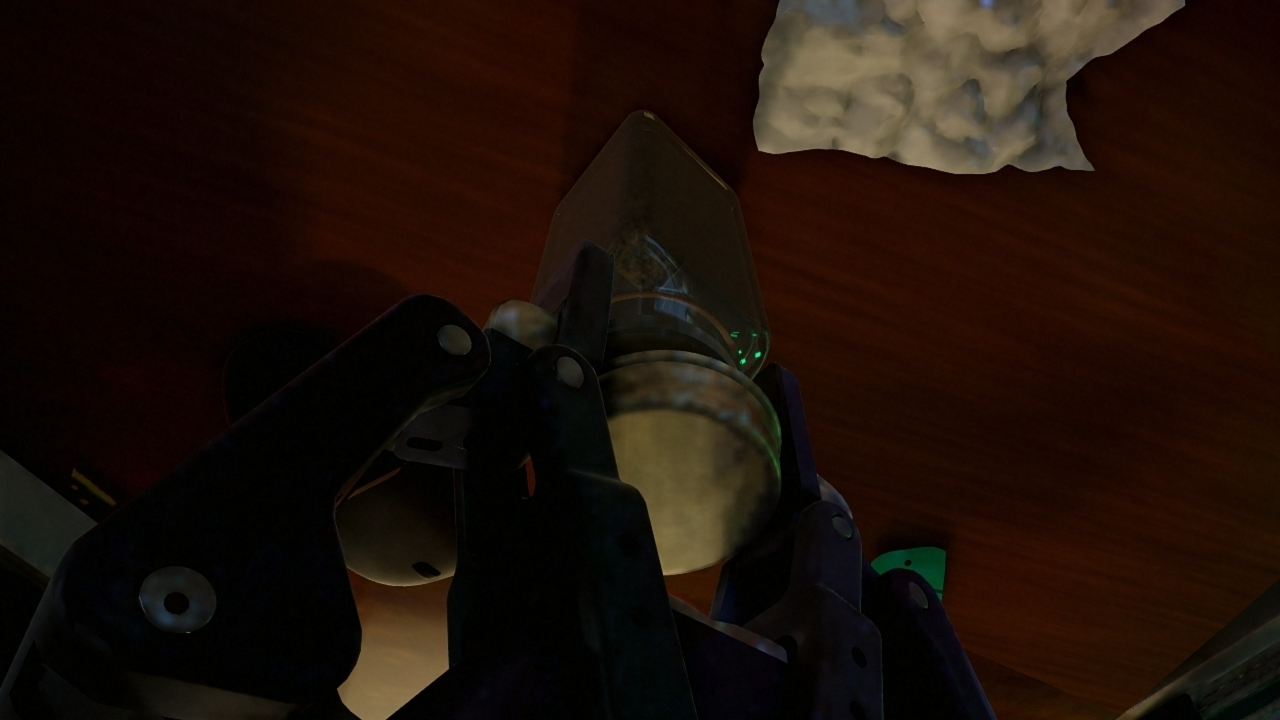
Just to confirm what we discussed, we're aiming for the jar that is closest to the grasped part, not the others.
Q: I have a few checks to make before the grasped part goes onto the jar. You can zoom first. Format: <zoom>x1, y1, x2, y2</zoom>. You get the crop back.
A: <zoom>450, 130, 920, 600</zoom>
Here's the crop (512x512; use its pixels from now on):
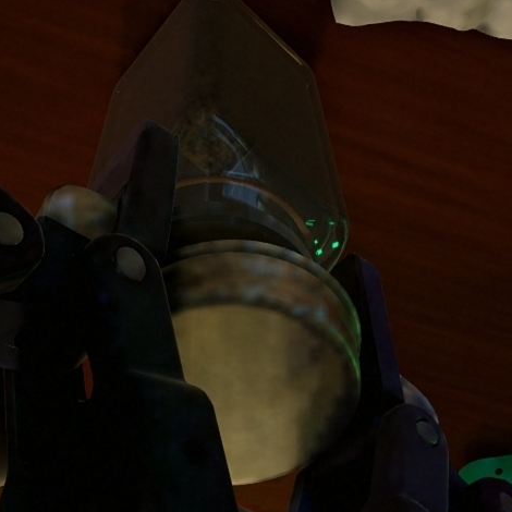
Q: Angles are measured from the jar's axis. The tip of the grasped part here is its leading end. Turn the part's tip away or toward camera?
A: away
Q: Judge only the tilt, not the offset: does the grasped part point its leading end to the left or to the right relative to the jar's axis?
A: Right
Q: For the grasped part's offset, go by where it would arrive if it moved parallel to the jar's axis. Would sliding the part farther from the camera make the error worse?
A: Yes
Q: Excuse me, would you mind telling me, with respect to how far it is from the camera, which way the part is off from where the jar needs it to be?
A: Too far from the camera
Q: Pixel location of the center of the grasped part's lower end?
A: (229, 348)
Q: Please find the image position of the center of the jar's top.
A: (207, 323)
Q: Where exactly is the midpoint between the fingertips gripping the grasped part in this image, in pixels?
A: (237, 219)
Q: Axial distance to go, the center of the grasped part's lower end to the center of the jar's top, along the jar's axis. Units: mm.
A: 4.9 mm
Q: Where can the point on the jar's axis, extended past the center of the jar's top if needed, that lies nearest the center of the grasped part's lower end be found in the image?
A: (207, 341)
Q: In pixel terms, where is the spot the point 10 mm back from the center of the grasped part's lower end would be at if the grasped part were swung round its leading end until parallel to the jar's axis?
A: (232, 388)
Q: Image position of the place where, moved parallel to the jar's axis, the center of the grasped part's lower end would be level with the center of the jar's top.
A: (227, 329)
